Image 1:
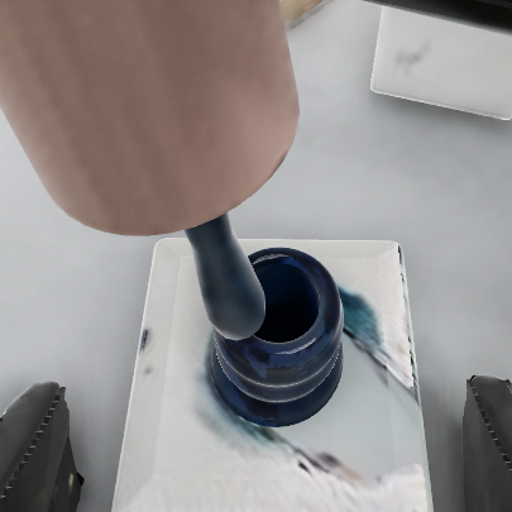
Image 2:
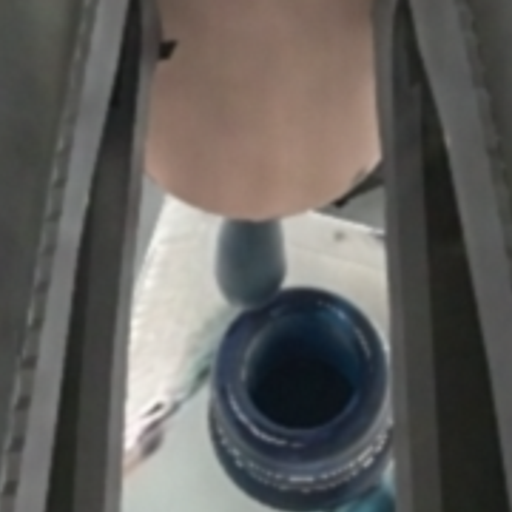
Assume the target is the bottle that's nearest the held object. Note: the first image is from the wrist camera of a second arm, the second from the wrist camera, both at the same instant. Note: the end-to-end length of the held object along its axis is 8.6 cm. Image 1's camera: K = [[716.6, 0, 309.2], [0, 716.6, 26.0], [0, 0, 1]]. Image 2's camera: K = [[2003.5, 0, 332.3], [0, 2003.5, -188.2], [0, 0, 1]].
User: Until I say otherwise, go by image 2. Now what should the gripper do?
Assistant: Swing the held object's back end 3 degrees left and 8 degrees toward the bottom of the picture, pivoting on its bottom. Shift the held object 3.2 mm right and 4.2 mm toward the bottom of the picture. Then guide it straight in.
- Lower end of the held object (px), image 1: [241, 320]
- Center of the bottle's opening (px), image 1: [279, 298]
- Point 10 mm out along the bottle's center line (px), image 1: [281, 240]
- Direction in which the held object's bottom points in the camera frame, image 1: [0.11, 0.74, 0.66]
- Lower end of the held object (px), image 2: [249, 284]
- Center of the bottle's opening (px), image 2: [300, 368]
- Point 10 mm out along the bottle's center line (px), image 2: [297, 327]
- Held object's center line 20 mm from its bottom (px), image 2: [254, 135]
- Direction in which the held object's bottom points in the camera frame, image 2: [-0.05, 0.61, 0.79]
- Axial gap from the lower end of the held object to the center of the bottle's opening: 4.7 mm
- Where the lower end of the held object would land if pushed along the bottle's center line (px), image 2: [252, 305]
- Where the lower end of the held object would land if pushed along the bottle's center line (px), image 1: [242, 344]
